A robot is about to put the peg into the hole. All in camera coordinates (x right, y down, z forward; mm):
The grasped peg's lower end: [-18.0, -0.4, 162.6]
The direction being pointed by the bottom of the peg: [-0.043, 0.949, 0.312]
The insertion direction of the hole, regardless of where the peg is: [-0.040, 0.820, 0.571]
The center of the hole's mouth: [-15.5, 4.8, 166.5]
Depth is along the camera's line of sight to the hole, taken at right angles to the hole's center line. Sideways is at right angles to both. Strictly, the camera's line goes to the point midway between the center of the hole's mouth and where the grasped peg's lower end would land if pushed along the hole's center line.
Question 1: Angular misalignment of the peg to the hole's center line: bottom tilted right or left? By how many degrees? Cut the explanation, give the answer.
left, 2 deg
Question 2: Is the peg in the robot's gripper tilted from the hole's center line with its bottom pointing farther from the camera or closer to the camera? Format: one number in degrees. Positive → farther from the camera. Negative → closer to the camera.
-17
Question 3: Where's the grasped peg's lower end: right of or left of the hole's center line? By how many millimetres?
left, 3 mm
